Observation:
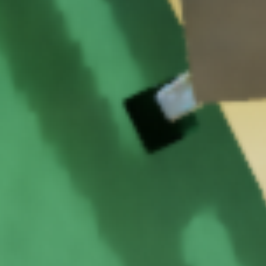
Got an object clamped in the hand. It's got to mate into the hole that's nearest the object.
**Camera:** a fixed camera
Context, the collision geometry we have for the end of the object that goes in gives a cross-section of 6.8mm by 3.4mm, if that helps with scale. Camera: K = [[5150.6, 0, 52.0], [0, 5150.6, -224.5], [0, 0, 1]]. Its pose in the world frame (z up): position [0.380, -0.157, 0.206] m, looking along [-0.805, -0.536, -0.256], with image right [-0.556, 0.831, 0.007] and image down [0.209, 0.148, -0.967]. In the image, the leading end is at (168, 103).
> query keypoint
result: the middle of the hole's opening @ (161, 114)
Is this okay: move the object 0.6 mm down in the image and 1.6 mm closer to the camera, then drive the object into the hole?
No. That move goes the wrong way. Swing the object's tail end 5 degrees down in the image and 8 degrees closer to the camera, pivoting on its leading end. Turn it 3 degrees clockwise, as seen from its tail end. Shift the object 0.6 mm down in the image and 1.6 mm farther from the camera. Then push it straight in.
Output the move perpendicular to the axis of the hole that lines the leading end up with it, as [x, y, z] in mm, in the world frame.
[-1.6, 0.3, -0.5]
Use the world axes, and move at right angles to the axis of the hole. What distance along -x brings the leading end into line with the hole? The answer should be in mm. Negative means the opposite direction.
1.6
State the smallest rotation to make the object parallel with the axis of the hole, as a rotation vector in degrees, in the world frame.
[-5, 4, -7]
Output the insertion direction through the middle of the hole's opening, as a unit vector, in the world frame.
[0.00, -0.85, -0.53]
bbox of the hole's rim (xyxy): [121, 74, 201, 156]
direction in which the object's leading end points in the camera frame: [-0.75, 0.48, 0.46]
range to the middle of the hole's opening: 43.4 cm
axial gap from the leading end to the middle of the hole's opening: 2.3 mm
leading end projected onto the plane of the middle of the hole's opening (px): (148, 113)
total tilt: 10 degrees
